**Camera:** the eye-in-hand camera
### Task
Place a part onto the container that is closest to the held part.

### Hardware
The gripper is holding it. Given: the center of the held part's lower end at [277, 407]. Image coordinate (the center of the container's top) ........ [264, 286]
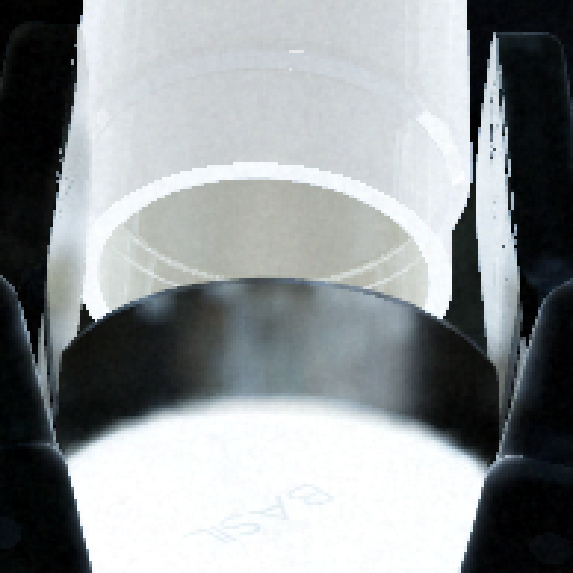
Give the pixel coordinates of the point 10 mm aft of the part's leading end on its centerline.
[274, 498]
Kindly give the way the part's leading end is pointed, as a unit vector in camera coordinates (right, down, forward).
[0.02, -0.86, 0.52]
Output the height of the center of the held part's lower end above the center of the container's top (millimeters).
17.9 mm
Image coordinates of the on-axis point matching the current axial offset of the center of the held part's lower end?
[256, 432]
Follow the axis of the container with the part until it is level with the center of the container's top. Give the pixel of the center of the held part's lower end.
[283, 258]
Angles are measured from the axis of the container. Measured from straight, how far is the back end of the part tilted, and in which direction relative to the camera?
2°, away from the camera
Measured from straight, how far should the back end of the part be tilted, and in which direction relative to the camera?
2°, toward the camera
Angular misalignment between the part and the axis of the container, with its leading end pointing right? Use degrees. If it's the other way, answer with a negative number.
0
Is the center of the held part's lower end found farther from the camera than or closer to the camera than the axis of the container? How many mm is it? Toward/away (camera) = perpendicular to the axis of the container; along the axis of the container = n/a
Closer, 4.6 mm
